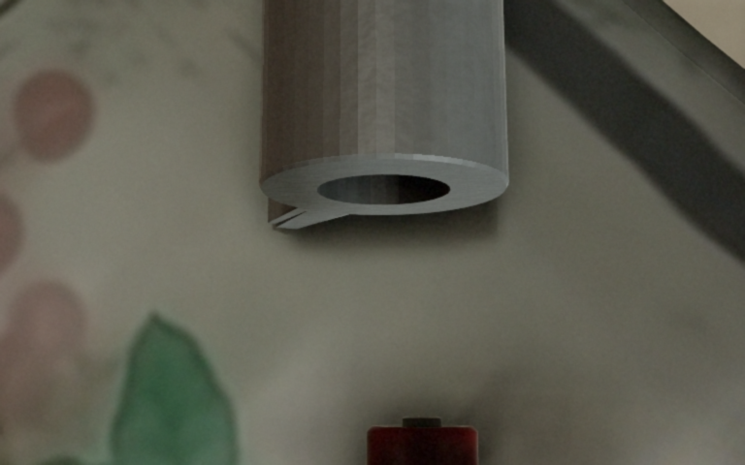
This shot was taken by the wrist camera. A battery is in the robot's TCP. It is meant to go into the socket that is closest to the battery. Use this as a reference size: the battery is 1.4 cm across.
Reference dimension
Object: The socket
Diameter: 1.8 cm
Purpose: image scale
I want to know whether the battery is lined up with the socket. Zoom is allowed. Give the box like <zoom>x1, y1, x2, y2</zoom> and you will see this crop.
<zoom>210, 15, 660, 465</zoom>
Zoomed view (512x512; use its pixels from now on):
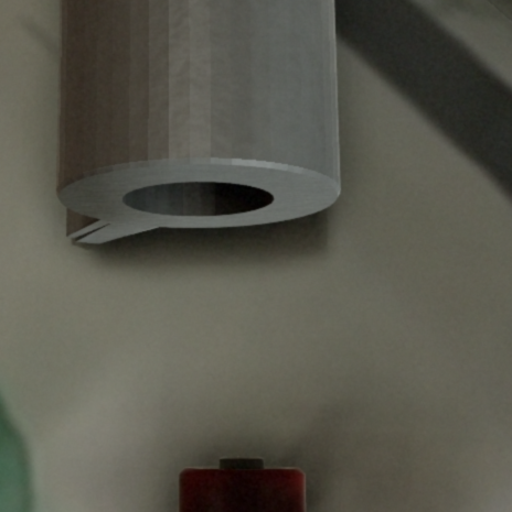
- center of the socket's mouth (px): (197, 200)
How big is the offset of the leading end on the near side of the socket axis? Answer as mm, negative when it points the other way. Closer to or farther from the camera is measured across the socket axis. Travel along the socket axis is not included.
1.7
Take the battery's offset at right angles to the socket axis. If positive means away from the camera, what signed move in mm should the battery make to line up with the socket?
+1.7 mm
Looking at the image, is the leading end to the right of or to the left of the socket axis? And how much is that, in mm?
4.7 mm right
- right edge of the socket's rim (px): (274, 199)
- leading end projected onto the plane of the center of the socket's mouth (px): (237, 196)
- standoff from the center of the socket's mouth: 29.9 mm
